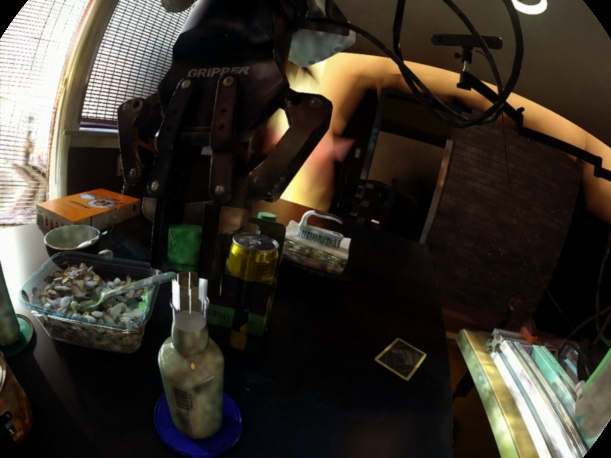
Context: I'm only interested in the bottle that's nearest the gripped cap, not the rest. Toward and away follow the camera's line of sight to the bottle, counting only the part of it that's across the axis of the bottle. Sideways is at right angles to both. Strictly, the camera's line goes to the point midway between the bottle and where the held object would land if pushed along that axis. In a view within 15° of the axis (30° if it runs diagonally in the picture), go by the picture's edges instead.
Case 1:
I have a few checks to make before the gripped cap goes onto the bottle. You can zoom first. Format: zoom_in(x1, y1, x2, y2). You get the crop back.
zoom_in(140, 210, 240, 310)
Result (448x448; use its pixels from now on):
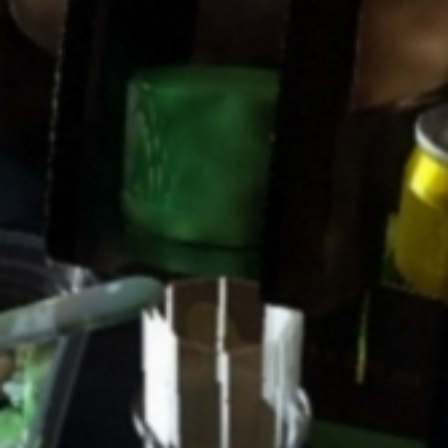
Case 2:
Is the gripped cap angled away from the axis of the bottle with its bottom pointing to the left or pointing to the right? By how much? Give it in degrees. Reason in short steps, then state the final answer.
Bottom at [223, 247]
20 mm back along its center line: [229, 87]
If it were straight, that would be at [234, 95]
The difference has a component of 5.3 px to the left
At about 8.18 px/mm, that's 5.3 / 8.18 = 0.6 mm
Its upper end leans asin(0.6 / 20) = 2° that way, so its bottom points to the right
Final answer: right, 2°
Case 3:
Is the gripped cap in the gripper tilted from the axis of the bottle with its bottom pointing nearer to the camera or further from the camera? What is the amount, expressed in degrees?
nearer, 10°
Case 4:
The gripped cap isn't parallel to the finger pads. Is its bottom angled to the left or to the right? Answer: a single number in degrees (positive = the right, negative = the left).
0
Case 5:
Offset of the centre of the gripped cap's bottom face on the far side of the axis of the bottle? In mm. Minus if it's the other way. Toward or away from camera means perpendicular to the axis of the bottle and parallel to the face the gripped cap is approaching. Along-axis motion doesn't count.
0.5
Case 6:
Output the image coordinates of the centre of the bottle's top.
[223, 312]
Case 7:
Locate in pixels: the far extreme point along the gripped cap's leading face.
[225, 220]
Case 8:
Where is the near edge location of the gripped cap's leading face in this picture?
[221, 278]
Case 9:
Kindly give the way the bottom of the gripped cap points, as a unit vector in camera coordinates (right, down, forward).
[-0.12, 0.99, 0.11]
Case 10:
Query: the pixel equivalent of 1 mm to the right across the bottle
7.7
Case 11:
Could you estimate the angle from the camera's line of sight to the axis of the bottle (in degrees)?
60°
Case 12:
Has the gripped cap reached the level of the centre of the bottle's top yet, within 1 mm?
no
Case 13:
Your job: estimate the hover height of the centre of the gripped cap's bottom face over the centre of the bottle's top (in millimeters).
9.1 mm
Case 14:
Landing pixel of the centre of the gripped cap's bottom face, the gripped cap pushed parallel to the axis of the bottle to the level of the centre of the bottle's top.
[220, 310]
